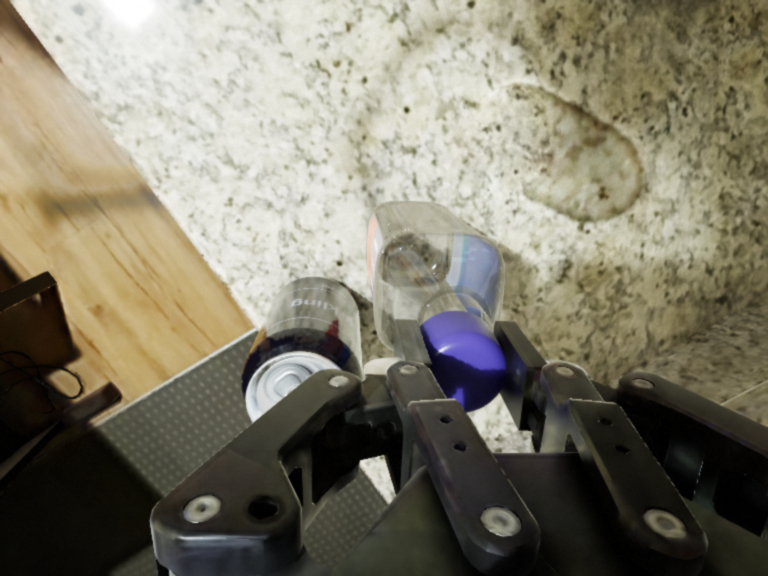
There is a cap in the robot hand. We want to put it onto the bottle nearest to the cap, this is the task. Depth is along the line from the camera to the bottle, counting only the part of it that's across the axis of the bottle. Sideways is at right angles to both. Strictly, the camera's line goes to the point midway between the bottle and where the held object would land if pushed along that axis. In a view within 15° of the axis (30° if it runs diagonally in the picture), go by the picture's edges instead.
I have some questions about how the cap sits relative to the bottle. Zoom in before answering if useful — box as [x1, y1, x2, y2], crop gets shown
[340, 260, 510, 430]
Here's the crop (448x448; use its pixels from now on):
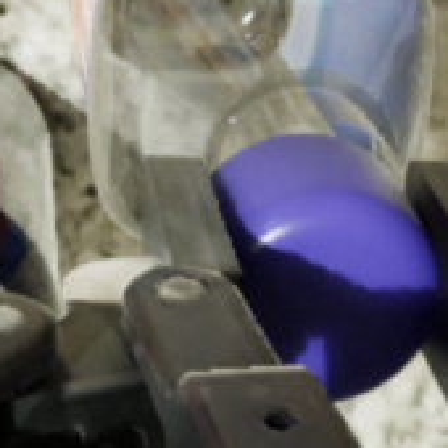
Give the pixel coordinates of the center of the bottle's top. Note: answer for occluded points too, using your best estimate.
[321, 201]
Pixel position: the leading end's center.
[295, 235]
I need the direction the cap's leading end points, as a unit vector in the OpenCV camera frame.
[-0.07, -0.36, 0.93]
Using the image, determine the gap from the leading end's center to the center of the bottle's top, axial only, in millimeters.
11.6
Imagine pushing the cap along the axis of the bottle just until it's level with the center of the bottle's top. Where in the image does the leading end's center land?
[278, 201]
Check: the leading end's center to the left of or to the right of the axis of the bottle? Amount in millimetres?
5.6 mm left
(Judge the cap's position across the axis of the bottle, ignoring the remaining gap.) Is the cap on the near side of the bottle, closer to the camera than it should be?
Yes
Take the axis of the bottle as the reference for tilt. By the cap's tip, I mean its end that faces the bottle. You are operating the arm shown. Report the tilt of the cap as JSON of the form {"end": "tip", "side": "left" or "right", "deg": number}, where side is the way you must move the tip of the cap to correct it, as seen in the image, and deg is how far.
{"end": "tip", "side": "left", "deg": 2}
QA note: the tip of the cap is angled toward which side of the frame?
Right
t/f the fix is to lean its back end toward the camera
true
